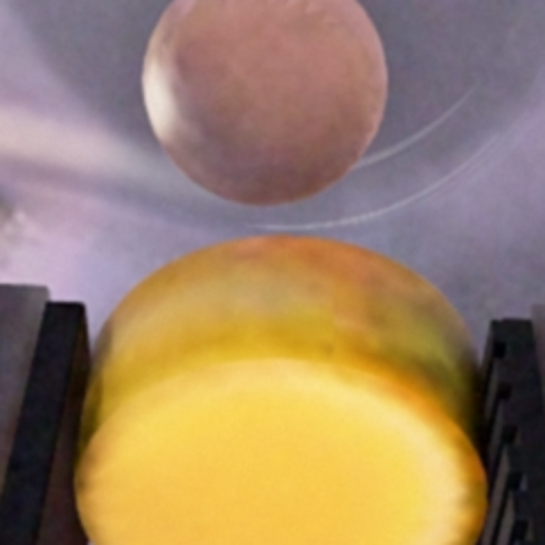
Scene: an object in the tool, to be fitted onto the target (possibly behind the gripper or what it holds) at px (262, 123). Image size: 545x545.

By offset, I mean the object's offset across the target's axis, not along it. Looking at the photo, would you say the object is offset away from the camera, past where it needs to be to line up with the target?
Yes

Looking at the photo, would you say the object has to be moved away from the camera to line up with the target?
No

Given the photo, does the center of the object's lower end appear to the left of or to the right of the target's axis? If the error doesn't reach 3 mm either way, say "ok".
right
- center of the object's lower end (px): [282, 382]
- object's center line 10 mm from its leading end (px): [276, 469]
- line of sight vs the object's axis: 42.5 deg
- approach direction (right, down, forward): [0.11, -0.67, 0.74]
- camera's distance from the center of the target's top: 12.9 cm
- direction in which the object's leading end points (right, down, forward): [0.11, -0.69, 0.72]

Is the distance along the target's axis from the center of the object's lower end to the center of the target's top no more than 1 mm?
no
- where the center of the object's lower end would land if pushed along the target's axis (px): [296, 192]
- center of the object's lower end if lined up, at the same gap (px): [239, 308]
